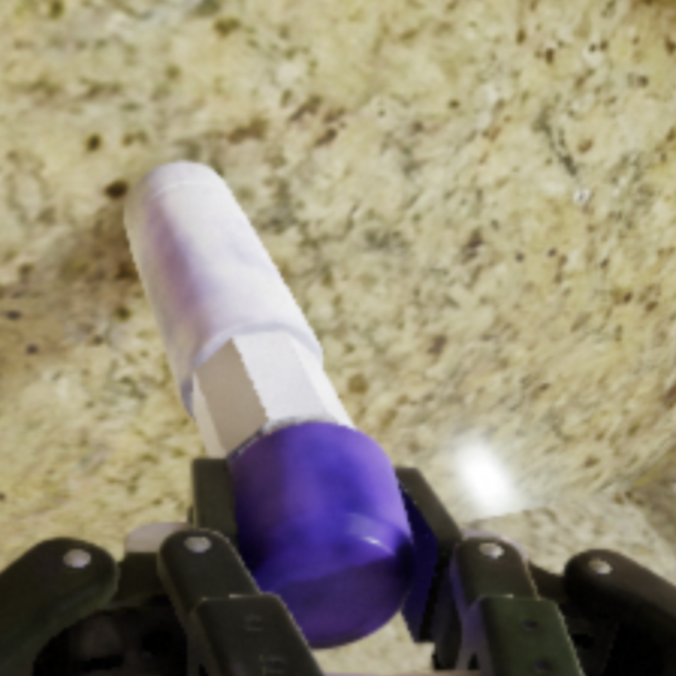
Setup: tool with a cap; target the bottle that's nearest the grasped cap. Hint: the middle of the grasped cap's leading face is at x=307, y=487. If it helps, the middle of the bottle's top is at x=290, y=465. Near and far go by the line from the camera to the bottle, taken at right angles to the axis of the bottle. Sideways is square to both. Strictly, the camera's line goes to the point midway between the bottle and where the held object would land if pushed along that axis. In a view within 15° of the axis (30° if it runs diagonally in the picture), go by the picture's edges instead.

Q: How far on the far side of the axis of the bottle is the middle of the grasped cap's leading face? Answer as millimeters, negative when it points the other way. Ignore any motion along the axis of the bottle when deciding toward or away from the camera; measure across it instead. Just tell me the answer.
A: +0.7
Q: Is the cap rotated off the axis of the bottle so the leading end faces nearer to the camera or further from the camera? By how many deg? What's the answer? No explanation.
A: Further, 11.2°
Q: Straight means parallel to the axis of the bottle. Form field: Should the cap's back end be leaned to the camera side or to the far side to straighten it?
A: The back end should be leaned 11.2° to the far side.
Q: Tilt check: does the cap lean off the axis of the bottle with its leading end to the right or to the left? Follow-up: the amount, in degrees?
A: Right, 9.2°
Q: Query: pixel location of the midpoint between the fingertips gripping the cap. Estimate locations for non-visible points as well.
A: x=301, y=499
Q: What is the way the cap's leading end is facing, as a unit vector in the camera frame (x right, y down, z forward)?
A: [0.01, -0.58, 0.81]
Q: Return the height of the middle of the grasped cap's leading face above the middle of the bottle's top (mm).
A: 6.4 mm
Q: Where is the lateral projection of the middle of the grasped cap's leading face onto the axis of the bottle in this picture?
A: x=300, y=488
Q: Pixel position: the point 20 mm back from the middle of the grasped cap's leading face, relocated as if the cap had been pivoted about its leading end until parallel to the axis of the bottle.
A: x=340, y=562
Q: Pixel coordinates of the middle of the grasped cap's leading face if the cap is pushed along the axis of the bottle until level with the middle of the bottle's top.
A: x=297, y=465
